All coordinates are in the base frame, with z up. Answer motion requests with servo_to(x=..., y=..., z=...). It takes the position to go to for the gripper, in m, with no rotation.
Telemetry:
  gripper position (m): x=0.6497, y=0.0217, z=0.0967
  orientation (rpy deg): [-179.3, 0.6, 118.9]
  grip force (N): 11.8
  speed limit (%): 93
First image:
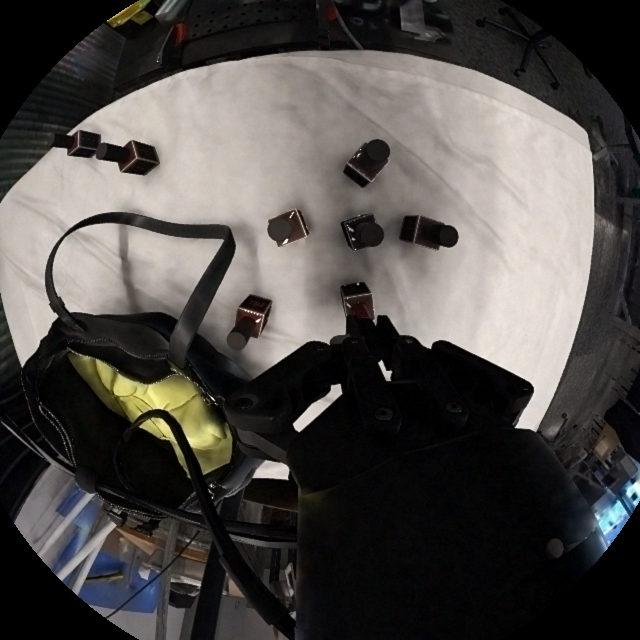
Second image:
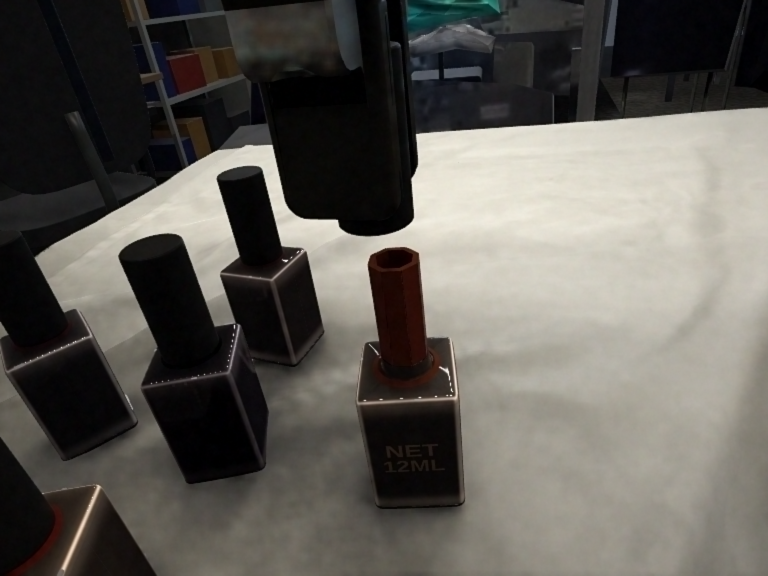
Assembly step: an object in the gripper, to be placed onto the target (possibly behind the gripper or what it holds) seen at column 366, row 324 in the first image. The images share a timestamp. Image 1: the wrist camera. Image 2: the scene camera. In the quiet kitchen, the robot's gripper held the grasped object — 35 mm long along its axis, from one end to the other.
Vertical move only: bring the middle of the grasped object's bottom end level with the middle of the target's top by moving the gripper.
servo_to(x=0.6497, y=0.0217, z=0.0851)
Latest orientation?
[-179.3, 0.6, 118.9]
